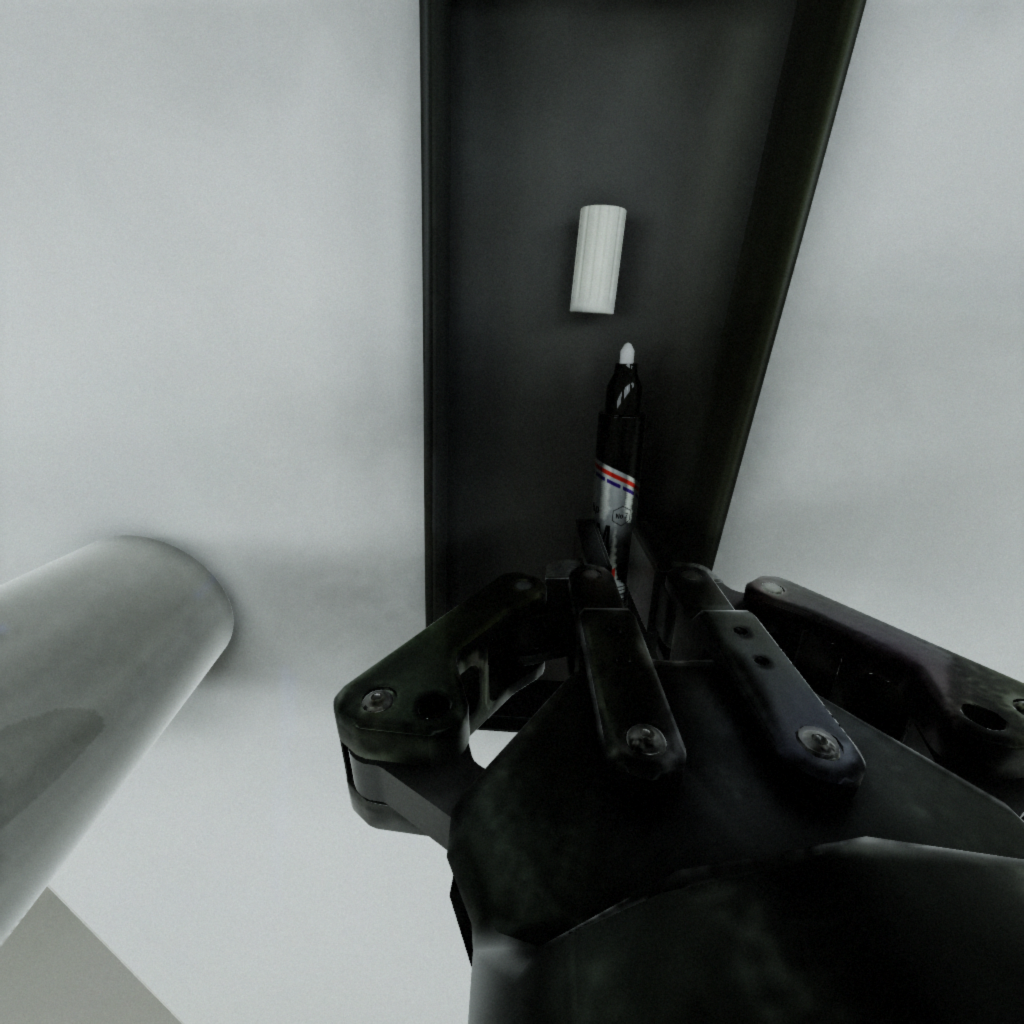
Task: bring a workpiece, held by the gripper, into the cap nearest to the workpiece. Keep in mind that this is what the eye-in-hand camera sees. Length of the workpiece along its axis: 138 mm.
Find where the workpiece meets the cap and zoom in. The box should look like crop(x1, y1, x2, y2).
crop(540, 280, 760, 500)
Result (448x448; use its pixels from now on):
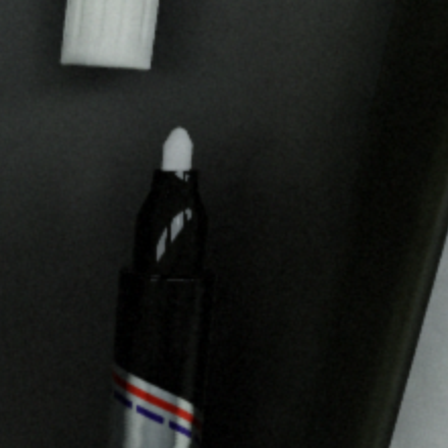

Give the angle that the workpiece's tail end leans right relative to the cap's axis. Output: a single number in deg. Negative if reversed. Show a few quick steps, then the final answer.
Leading end at (179, 126)
30 mm back along its center line: (163, 326)
If it were straight, that would be at (150, 324)
The difference has a component of 12.7 px right
At about 6.36 px/mm, that's 12.7 / 6.36 = 2.0 mm
Its tail end leans asin(2.0 / 30) = 4° that way, so its leading end points left
Answer: 4

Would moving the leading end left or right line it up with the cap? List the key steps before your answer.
Leading end at (179, 126), cap at (104, 67)
Gap along the axis ≈ 7.4 mm
Pushed straight in, it lands at (187, 72)
Its miss has a component of 83.0 px right
Scale that way ≈ 6.79 px/mm
Offset = 83.0 / 6.79 = 12.2 mm
Answer: left

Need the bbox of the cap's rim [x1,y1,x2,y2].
[67, 64, 143, 69]

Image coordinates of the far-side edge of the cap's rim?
(106, 67)

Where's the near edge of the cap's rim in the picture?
(103, 67)

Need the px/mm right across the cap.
6.6

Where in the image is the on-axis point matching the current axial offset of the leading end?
(98, 118)
